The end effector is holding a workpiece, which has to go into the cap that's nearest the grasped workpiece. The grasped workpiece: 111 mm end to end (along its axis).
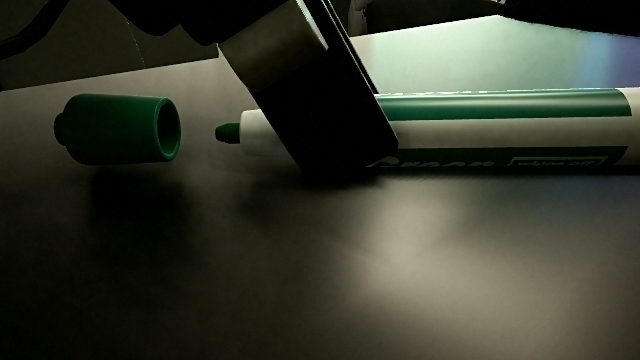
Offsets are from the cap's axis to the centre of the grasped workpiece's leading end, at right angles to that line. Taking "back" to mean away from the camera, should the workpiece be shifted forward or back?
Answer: forward
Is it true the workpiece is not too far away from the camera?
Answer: No
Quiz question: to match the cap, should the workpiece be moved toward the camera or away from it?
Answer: Toward it
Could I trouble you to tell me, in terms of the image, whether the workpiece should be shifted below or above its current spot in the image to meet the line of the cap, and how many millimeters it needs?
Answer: Above, 1 mm
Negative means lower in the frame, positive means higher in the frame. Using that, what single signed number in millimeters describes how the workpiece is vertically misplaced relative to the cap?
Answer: -1 mm
